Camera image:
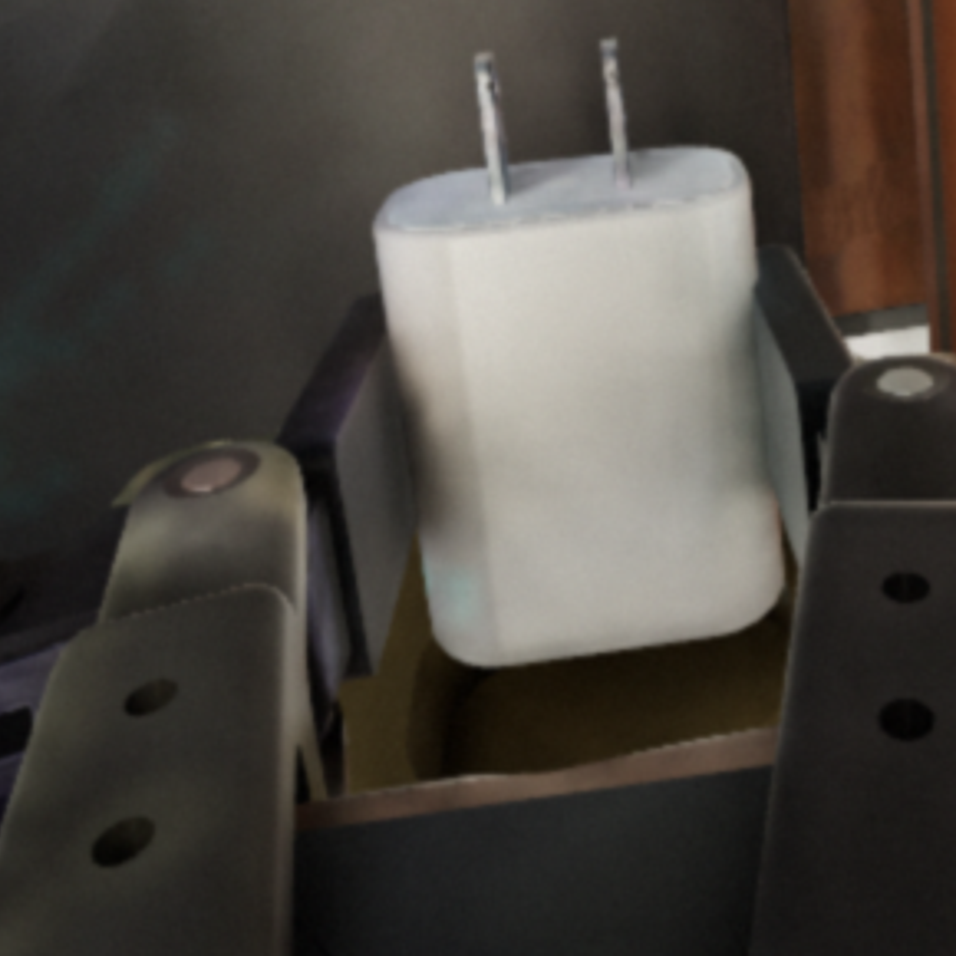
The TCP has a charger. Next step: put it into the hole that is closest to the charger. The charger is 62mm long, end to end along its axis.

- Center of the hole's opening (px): x=603, y=657
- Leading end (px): x=610, y=584
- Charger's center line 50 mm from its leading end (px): x=560, y=158
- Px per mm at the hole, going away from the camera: 7.1
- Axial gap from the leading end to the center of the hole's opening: 0.4 cm
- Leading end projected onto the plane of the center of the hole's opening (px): x=618, y=613
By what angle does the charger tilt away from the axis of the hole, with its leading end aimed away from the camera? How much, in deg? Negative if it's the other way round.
-8
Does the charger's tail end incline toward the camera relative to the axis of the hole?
No
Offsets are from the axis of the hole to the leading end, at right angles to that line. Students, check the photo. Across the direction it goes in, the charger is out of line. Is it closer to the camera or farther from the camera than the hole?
Farther
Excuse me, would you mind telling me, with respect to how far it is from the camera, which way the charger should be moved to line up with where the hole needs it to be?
Nearer the camera
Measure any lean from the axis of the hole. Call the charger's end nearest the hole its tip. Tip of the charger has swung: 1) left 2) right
1
